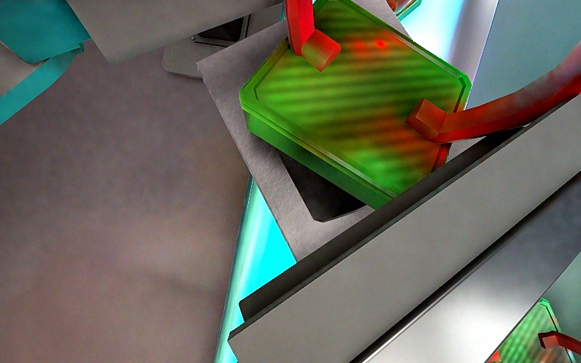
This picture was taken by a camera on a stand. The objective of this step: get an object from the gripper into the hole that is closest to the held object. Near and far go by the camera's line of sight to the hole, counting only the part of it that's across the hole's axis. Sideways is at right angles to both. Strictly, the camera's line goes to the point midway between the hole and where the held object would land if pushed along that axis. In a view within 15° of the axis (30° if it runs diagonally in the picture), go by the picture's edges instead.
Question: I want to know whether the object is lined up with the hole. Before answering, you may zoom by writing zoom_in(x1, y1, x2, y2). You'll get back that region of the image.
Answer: zoom_in(160, 0, 520, 360)
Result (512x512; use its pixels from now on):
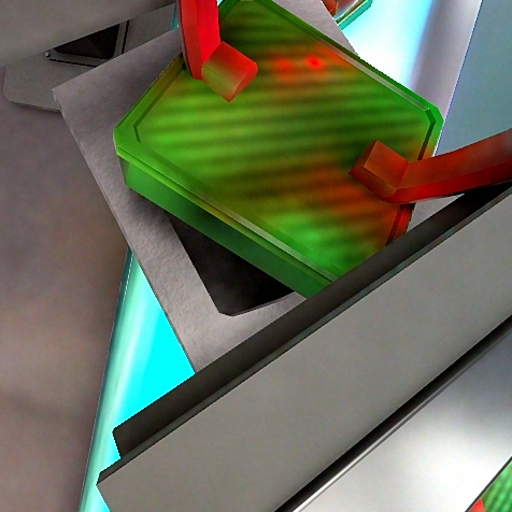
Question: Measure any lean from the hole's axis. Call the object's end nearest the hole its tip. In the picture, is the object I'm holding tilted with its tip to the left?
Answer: Yes
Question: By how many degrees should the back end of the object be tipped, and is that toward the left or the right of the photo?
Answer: 9°, toward the left.
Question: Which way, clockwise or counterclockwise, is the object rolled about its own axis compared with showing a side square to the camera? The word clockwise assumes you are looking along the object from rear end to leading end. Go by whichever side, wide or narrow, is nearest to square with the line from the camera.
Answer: counterclockwise
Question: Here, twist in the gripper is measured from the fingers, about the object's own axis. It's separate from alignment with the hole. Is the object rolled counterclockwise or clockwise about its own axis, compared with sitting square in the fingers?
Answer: counterclockwise
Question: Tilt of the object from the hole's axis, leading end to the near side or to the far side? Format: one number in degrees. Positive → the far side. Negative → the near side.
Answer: -14
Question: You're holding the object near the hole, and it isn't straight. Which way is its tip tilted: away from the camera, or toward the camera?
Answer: toward
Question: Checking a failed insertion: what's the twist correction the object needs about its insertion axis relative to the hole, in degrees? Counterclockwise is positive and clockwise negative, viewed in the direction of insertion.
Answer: -31°
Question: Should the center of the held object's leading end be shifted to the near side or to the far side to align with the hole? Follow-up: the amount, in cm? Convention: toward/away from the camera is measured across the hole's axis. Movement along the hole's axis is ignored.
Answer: 0.08 cm to the far side
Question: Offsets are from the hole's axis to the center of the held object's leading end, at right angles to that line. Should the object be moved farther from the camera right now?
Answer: Yes
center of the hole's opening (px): (263, 168)
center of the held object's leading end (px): (274, 158)
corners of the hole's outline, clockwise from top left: (111, 113), (291, 23), (427, 228), (231, 335)
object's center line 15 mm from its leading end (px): (319, 100)
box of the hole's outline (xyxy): [111, 23, 427, 335]
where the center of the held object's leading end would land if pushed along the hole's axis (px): (266, 174)
